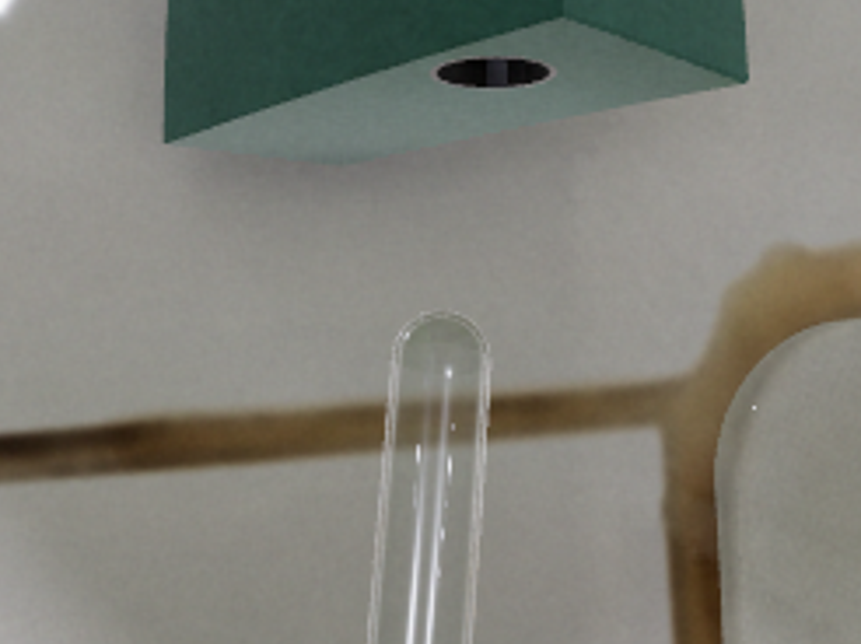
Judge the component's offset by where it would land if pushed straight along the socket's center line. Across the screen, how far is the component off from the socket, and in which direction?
6.1 mm to the left
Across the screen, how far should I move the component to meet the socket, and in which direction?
6.1 mm to the right
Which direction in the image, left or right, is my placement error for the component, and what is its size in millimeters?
Left, 6.1 mm
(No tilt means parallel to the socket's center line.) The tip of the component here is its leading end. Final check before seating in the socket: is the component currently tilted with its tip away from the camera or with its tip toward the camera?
It is tilted with its tip 18° away from the camera.
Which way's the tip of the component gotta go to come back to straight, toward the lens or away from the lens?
Toward
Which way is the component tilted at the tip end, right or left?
Right
